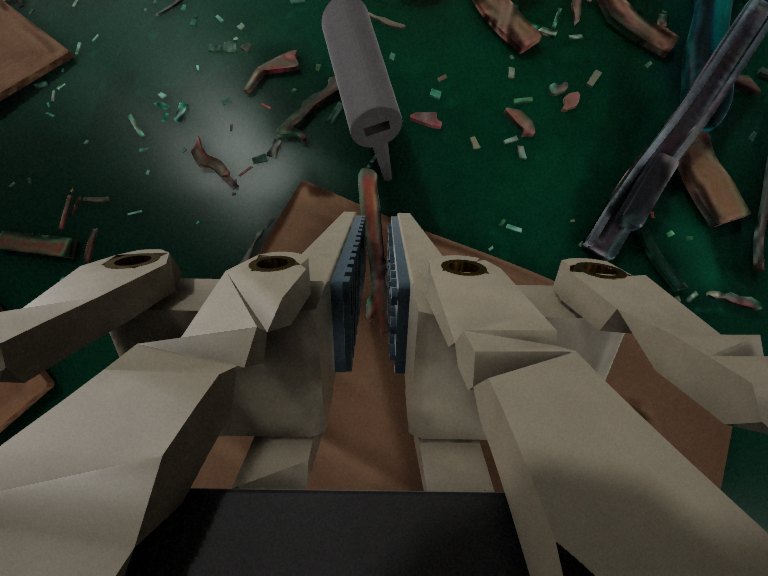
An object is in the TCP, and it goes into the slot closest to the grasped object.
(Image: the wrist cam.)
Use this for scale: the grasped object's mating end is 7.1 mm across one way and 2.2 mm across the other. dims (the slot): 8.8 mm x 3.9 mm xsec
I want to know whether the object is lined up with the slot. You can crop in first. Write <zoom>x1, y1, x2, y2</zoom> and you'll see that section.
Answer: <zoom>280, 100, 450, 270</zoom>
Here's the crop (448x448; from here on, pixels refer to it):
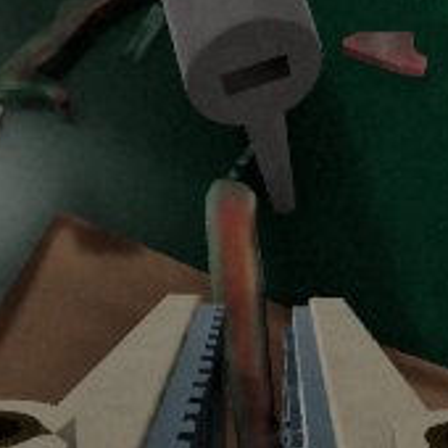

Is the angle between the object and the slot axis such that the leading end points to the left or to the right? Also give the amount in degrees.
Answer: right, 9°

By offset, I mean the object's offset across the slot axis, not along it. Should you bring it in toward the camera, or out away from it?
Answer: In toward the camera

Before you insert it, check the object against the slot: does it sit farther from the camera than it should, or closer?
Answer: Farther

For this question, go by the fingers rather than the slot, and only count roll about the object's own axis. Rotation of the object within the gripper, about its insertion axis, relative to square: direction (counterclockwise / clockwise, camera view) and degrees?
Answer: counterclockwise, 8°

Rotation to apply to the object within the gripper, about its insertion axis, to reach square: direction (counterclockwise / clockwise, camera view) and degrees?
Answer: clockwise, 8°

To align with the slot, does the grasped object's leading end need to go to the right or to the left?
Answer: right

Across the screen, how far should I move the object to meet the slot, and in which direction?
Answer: 7.2 mm to the right

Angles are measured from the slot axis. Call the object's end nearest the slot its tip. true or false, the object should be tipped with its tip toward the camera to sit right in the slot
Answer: false

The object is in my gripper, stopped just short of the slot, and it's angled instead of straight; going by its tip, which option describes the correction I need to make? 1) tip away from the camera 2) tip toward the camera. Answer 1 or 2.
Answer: 1

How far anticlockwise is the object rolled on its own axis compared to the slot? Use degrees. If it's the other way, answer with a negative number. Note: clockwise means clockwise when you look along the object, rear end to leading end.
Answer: 1

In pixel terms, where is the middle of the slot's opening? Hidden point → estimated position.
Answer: (255, 75)

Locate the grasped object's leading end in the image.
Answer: (226, 180)

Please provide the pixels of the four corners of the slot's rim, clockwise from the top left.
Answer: (218, 75), (286, 53), (290, 75), (224, 97)

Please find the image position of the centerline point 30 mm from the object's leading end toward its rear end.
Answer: (250, 403)

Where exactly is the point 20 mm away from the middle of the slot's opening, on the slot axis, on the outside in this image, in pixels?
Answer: (295, 211)

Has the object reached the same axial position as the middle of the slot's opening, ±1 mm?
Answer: no

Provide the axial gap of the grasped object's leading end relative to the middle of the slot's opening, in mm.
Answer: 8.3 mm

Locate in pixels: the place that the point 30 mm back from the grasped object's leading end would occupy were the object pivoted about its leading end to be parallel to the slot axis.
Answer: (283, 385)

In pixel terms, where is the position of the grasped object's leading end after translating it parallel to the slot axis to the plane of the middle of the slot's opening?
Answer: (212, 127)
